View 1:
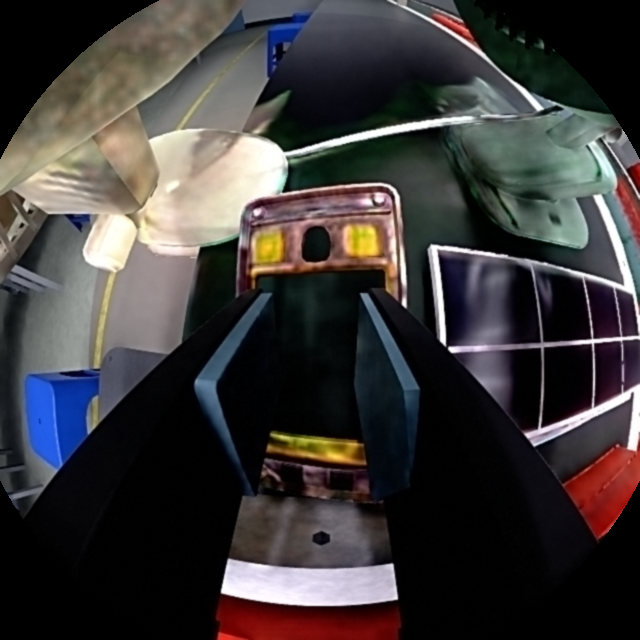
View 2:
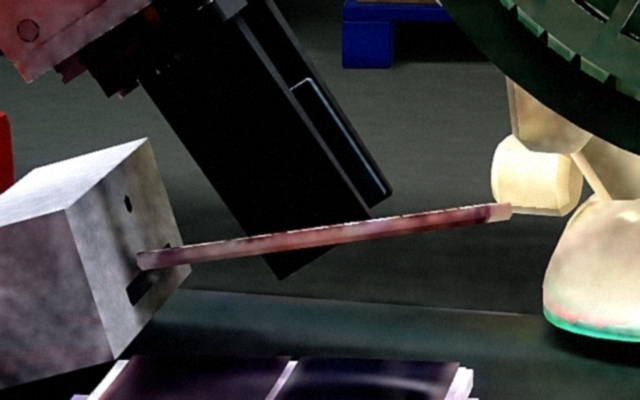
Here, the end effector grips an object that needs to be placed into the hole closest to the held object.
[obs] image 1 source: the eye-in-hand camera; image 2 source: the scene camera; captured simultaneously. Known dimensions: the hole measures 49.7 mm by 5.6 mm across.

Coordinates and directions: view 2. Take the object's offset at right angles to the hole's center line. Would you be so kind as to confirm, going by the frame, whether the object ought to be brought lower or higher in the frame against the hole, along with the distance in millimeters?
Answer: Lower, 3.4 mm
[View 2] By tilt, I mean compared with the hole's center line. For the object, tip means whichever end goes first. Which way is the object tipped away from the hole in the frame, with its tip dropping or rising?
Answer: rising
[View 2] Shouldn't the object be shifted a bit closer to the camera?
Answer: Yes
